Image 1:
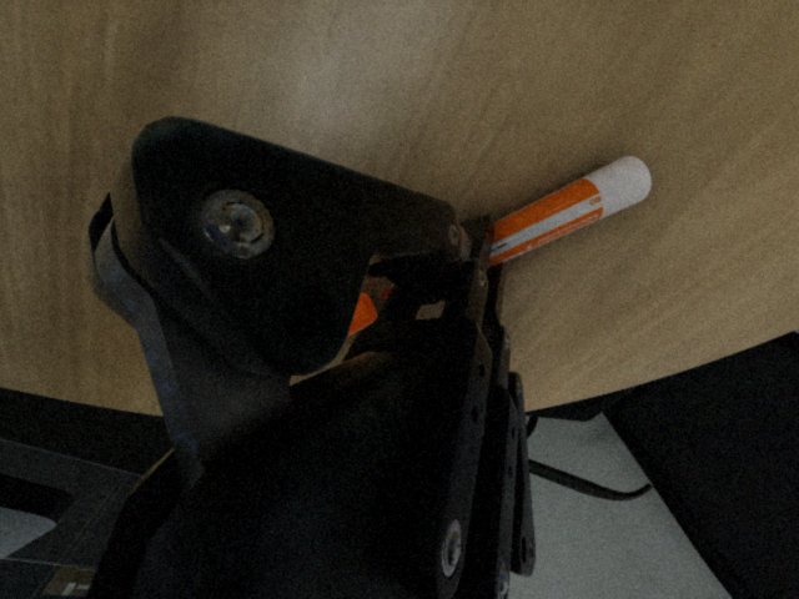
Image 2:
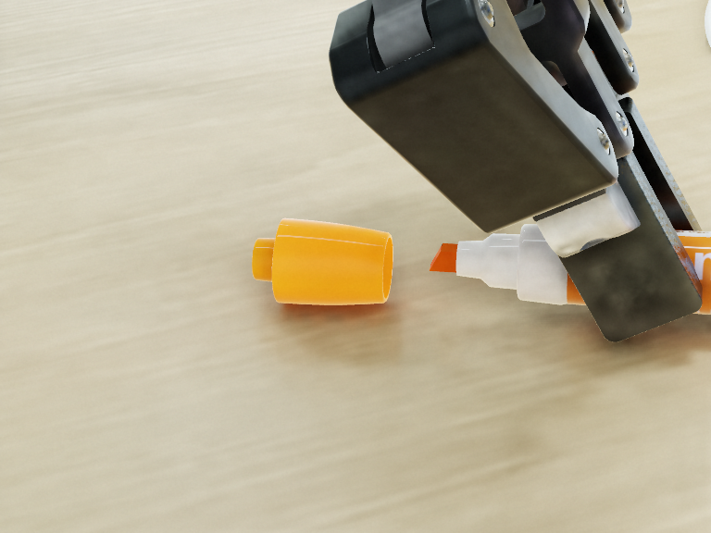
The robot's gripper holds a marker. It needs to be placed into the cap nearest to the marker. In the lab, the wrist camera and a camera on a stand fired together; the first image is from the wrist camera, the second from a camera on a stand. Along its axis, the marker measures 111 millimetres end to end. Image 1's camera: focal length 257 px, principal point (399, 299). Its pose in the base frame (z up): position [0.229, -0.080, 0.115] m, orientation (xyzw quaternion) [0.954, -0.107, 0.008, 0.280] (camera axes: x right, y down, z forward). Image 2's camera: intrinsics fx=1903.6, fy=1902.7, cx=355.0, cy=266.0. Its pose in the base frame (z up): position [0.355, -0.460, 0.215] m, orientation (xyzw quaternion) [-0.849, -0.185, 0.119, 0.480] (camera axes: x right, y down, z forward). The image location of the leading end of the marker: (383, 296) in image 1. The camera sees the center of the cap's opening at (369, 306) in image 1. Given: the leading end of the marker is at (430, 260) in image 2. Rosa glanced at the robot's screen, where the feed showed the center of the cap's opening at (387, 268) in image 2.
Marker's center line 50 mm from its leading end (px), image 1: (482, 248)
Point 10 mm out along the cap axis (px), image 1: (387, 297)
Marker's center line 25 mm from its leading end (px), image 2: (548, 267)
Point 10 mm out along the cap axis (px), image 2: (434, 271)
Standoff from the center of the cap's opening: 8.7 mm
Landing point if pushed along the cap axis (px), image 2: (389, 258)
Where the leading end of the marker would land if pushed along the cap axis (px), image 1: (367, 303)
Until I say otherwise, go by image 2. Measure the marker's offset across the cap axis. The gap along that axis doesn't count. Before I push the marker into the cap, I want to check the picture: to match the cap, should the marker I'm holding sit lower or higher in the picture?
lower
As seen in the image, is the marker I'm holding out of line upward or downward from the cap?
upward
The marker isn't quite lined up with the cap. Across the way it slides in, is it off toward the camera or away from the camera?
away
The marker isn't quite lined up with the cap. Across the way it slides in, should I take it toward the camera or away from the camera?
toward
